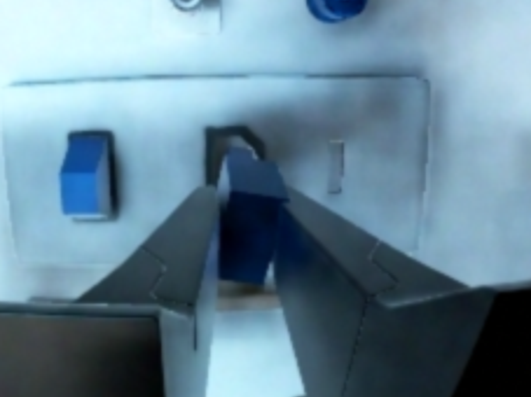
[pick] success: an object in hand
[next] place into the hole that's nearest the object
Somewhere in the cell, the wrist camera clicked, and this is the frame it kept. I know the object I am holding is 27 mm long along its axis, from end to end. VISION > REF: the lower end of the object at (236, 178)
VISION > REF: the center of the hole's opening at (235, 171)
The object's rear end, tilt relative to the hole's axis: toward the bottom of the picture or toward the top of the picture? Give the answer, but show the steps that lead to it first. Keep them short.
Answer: Leading end at (236, 178)
20 mm back along its center line: (244, 222)
If it were straight, that would be at (246, 202)
The difference has a component of 21.4 px toward the bottom of the picture
At about 4.62 px/mm, that's 21.4 / 4.62 = 4.6 mm
Its rear end leans asin(4.6 / 20) = 13° that way, so its leading end points toward the top of the picture
Final answer: down
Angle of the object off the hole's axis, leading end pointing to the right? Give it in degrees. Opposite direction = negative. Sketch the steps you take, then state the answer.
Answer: Leading end at (236, 178)
20 mm back along its center line: (244, 222)
If it were straight, that would be at (246, 202)
The difference has a component of 0.4 px to the left
At about 4.83 px/mm, that's 0.4 / 4.83 = 0.1 mm
Its rear end leans asin(0.1 / 20) = 0° that way
Final answer: 0
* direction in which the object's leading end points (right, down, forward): [-0.03, -0.44, 0.90]
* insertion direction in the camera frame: [-0.03, -0.22, 0.98]
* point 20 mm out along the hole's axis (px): (243, 191)
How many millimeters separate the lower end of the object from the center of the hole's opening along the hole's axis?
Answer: Hard to tell when looking along the axis: about 0 to 11 mm. A side view would help.
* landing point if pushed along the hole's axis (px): (233, 170)
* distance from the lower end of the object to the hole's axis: 0.5 mm
